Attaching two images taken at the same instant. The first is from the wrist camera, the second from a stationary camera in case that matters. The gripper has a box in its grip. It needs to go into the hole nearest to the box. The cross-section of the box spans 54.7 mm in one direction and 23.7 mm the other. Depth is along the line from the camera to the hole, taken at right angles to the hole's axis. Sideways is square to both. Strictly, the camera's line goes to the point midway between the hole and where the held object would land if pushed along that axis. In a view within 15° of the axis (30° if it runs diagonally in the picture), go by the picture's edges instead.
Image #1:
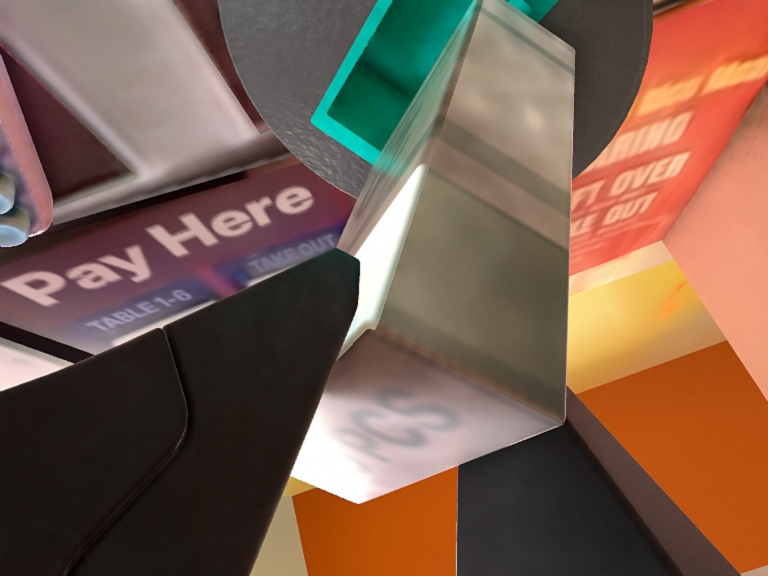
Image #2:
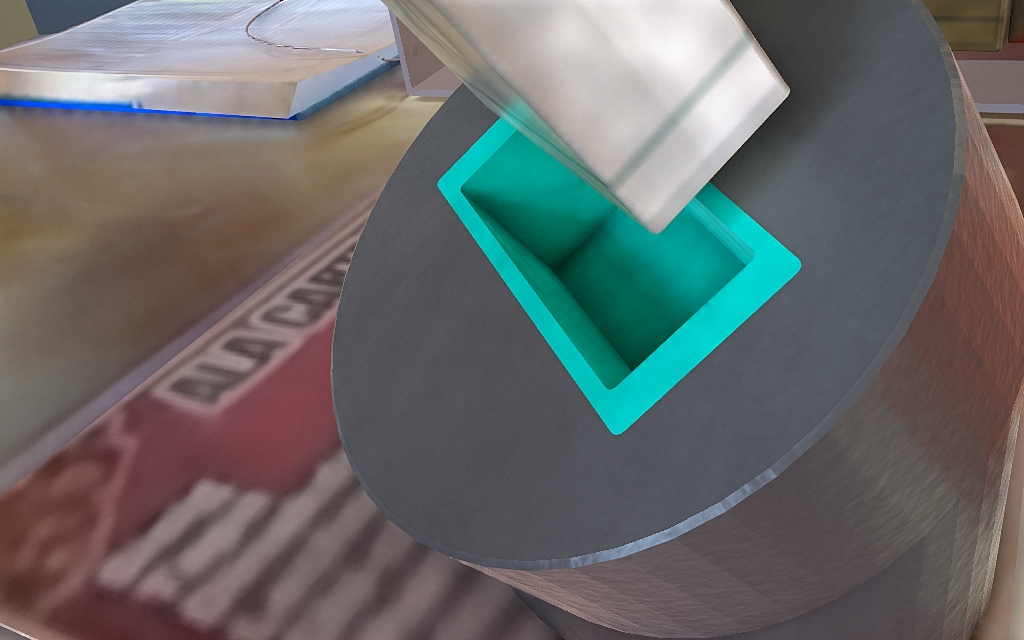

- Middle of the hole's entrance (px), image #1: (413, 69)
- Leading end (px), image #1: (458, 118)
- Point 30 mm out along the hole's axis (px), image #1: (378, 142)
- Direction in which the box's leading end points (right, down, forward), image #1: [0.25, -0.75, 0.62]
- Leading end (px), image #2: (614, 99)
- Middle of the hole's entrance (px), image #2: (584, 216)
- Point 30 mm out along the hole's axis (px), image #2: (459, 93)
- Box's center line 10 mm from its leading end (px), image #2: (574, 53)
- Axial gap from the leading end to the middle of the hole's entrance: 9.5 mm
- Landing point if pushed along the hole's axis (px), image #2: (647, 138)
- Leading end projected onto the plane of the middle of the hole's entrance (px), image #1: (465, 96)
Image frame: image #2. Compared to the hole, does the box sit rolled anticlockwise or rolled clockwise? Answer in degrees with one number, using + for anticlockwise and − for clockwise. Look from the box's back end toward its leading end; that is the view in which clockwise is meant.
5.1
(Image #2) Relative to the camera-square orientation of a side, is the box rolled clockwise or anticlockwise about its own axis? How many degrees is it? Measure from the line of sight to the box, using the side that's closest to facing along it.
10.0° anticlockwise
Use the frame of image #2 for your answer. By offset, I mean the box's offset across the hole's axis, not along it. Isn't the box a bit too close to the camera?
No
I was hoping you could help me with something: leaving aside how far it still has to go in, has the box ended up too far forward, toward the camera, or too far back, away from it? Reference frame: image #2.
back
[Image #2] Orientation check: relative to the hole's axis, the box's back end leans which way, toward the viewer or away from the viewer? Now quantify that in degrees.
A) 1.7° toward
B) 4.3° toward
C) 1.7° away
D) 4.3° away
D
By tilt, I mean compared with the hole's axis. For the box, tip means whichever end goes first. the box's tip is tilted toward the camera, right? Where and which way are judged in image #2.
yes
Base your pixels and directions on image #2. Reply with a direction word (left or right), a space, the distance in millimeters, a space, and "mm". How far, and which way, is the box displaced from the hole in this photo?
right 14.6 mm
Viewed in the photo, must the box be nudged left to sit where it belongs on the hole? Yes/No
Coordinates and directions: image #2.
Yes
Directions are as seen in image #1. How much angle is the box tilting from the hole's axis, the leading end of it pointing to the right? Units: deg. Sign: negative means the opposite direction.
-1.0
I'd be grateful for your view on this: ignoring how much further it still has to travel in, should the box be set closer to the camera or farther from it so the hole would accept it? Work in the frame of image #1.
closer
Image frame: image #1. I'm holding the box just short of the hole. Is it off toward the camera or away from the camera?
It's off away from the camera.
